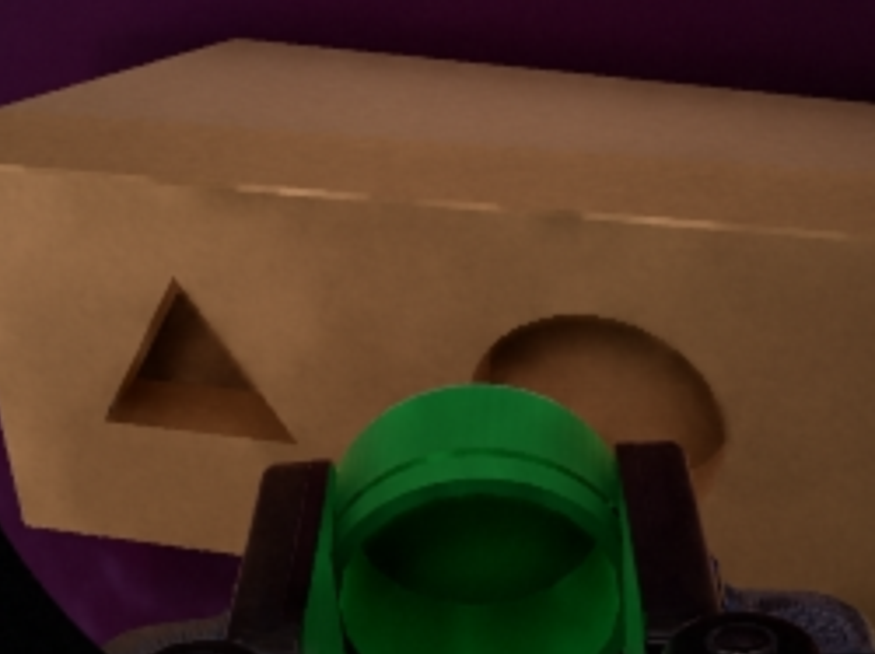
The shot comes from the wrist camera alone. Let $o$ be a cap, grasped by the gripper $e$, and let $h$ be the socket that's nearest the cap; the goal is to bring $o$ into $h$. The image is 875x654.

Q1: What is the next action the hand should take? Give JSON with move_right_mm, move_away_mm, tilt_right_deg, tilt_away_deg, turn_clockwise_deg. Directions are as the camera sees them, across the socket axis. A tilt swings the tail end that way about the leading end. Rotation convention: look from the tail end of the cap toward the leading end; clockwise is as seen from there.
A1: {"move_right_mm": 8.8, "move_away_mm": 12.5, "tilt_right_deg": -16, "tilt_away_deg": 5, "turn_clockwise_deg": 0}
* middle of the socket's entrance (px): (594, 427)
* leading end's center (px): (477, 493)
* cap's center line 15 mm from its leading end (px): (479, 593)
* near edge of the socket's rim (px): (638, 327)
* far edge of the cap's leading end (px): (438, 597)
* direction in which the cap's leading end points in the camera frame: [0.01, -0.54, 0.84]
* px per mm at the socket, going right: 8.6
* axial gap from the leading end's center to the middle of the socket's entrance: 33.2 mm
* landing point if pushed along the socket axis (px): (557, 317)
